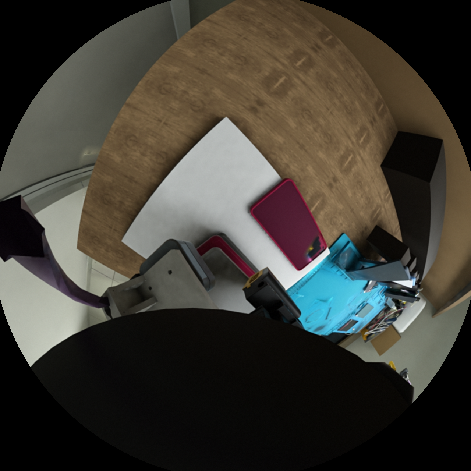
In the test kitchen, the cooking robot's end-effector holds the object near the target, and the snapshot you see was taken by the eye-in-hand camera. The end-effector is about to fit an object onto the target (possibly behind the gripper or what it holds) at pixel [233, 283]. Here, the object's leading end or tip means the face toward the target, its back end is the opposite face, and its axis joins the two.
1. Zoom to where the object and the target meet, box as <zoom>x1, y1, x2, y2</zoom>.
<zoom>70, 120, 290, 340</zoom>
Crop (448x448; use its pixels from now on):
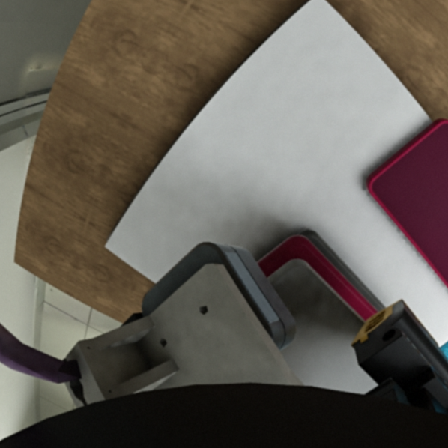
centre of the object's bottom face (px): (326, 356)
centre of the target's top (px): (333, 333)
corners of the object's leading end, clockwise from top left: (201, 328), (297, 252), (417, 370), (344, 417)
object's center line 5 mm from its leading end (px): (328, 362)
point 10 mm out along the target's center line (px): (335, 343)
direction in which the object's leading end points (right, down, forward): [-0.26, -0.45, 0.85]
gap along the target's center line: 34.8 mm
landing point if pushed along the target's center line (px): (318, 319)
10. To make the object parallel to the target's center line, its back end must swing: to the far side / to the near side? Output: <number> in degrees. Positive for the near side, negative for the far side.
0
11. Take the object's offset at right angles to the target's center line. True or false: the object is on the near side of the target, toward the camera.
True
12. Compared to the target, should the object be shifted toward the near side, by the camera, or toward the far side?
Toward the far side, 16.8 mm.
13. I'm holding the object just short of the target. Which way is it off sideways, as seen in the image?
Left.
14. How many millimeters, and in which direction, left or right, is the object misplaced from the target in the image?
7.7 mm, left
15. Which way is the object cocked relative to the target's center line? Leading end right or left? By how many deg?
5° left
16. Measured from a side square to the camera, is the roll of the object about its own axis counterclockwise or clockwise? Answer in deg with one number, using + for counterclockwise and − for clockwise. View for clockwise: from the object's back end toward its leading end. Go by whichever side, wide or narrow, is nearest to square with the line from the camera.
24
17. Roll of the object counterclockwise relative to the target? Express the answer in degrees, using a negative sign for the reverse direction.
-1
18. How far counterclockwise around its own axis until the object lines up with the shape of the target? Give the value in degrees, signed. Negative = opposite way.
1
